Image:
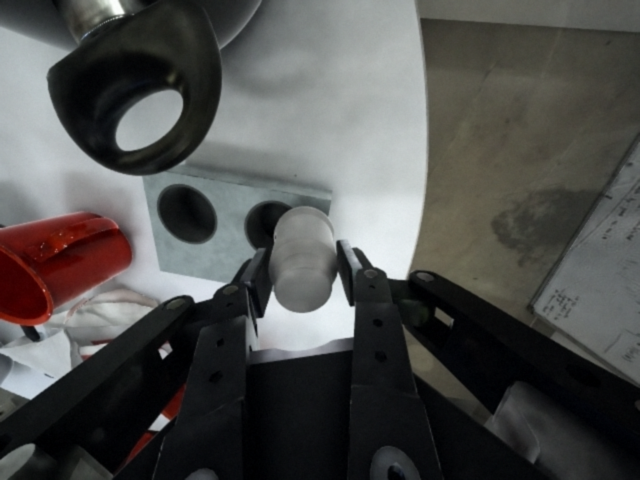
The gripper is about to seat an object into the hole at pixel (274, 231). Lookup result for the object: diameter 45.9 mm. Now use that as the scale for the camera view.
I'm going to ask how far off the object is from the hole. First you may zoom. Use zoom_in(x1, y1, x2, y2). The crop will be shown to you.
zoom_in(220, 100, 440, 320)
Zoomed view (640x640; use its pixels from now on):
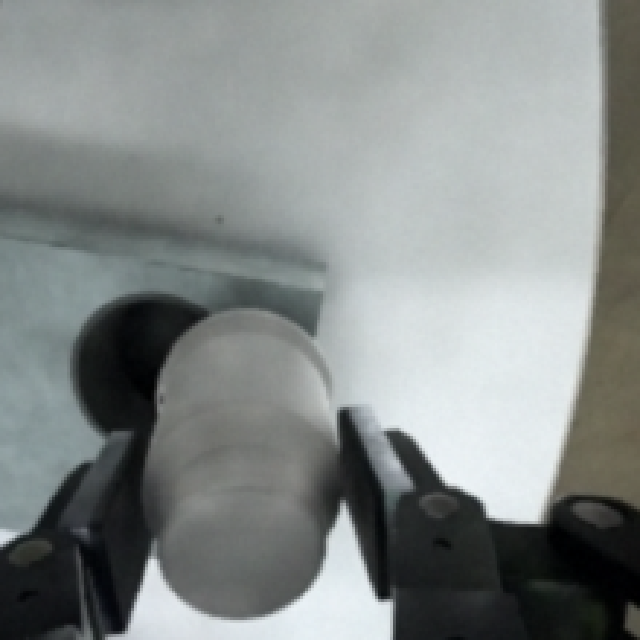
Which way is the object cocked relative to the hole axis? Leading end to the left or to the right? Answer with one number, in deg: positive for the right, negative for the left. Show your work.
Leading end at (246, 392)
50 mm back along its center line: (248, 489)
If it were straight, that would be at (205, 488)
The difference has a component of 42.0 px to the right
At about 5.28 px/mm, that's 42.0 / 5.28 = 8.0 mm
Its tail end leans asin(8.0 / 50) = 9° that way, so its leading end points to the left
So: -9
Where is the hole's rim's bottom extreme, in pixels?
(165, 457)
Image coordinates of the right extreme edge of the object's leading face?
(331, 389)
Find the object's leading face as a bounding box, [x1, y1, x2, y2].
[160, 307, 330, 467]
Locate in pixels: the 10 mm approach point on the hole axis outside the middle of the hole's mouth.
(147, 396)
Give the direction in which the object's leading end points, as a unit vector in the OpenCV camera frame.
[-0.08, -0.39, 0.92]
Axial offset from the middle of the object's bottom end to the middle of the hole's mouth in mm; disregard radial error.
5.3 mm
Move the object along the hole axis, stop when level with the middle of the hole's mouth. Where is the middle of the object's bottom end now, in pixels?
(249, 385)
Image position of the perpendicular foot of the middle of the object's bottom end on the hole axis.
(152, 390)
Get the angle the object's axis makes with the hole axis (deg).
9°
